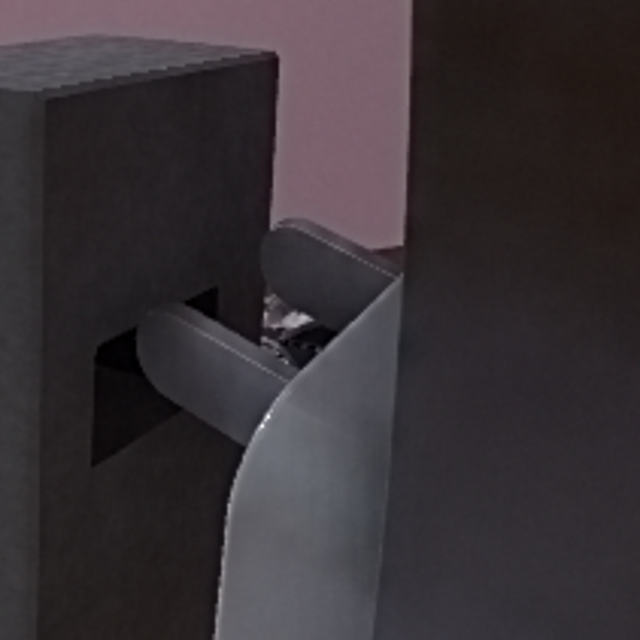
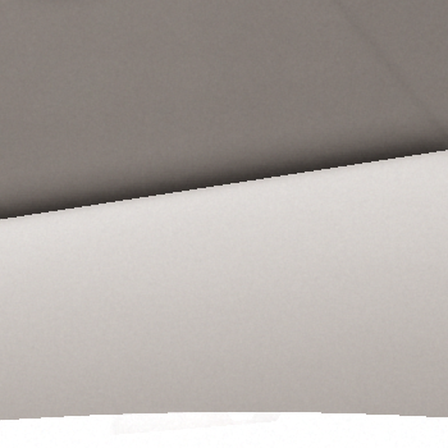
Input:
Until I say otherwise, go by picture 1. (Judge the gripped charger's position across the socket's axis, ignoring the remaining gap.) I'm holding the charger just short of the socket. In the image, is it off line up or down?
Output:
up
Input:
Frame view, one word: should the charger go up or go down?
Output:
down
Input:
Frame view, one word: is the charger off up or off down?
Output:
up
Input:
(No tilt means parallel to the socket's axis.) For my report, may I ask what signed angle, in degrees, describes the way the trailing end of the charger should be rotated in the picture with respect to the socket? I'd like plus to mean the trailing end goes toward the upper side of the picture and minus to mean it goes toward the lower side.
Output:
+12°
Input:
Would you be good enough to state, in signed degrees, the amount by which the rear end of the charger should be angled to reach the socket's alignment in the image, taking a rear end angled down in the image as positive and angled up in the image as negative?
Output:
-12°
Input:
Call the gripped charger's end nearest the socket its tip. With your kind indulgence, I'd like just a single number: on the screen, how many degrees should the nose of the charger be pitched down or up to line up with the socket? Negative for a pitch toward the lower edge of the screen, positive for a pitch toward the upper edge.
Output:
-12°
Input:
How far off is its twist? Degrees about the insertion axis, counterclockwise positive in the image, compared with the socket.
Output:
+16
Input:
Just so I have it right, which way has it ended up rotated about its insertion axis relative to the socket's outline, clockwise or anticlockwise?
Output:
Anticlockwise
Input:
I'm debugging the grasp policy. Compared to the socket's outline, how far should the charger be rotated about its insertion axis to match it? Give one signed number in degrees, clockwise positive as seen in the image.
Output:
16°
